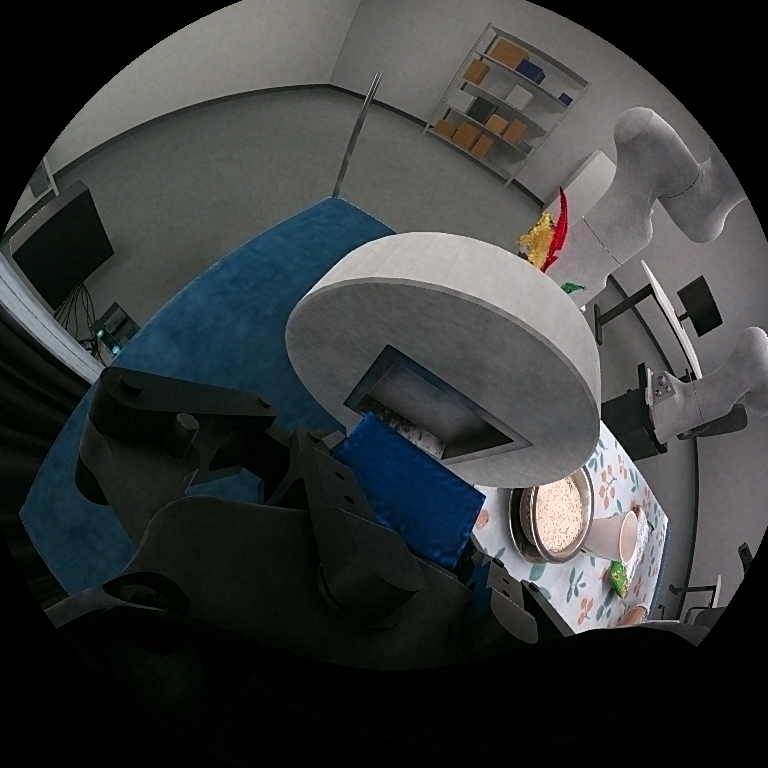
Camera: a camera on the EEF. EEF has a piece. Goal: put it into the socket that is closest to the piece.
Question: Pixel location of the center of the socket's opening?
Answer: (425, 423)

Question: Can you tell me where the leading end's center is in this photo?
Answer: (402, 474)

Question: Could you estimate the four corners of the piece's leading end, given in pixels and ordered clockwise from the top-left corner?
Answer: (369, 410), (487, 496), (423, 514), (340, 455)

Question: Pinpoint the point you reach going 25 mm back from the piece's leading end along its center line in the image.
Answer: (376, 515)

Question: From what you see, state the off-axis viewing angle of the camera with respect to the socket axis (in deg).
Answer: 65.3°

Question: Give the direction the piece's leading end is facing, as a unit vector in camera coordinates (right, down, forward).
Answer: [0.51, -0.62, 0.60]

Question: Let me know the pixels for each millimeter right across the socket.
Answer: 2.0

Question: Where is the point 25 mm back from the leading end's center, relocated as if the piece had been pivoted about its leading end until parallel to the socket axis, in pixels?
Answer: (380, 519)

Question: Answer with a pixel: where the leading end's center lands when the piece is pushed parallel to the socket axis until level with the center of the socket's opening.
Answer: (422, 430)

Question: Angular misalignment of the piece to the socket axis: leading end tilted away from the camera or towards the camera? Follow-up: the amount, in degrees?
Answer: Away, 10.4°

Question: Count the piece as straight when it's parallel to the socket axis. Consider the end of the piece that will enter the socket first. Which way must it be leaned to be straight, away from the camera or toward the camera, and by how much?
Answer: Toward the camera, 10.4°

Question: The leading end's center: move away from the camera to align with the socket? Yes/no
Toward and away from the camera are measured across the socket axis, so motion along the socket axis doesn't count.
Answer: No

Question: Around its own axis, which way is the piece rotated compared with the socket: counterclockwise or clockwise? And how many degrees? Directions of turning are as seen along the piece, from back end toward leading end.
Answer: Counterclockwise, 6.1°

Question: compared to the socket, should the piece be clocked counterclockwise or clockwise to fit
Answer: clockwise

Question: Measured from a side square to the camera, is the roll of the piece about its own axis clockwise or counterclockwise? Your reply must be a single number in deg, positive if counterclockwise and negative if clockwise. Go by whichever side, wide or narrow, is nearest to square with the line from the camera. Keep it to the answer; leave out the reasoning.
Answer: -11.6

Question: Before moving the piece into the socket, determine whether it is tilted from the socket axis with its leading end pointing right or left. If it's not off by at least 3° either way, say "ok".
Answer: Right

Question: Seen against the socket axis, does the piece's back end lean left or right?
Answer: Left
